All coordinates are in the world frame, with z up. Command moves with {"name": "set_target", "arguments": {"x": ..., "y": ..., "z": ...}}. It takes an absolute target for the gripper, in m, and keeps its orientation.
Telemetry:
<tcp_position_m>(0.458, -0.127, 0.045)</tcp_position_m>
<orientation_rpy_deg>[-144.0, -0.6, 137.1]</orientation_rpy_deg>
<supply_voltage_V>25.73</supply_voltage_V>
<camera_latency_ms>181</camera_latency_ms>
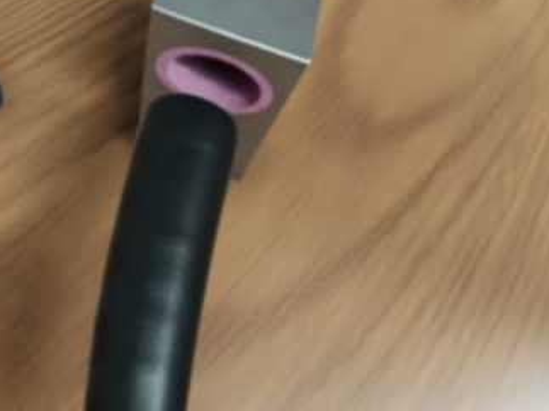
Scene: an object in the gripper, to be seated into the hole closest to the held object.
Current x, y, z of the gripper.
(0.458, -0.127, 0.045)
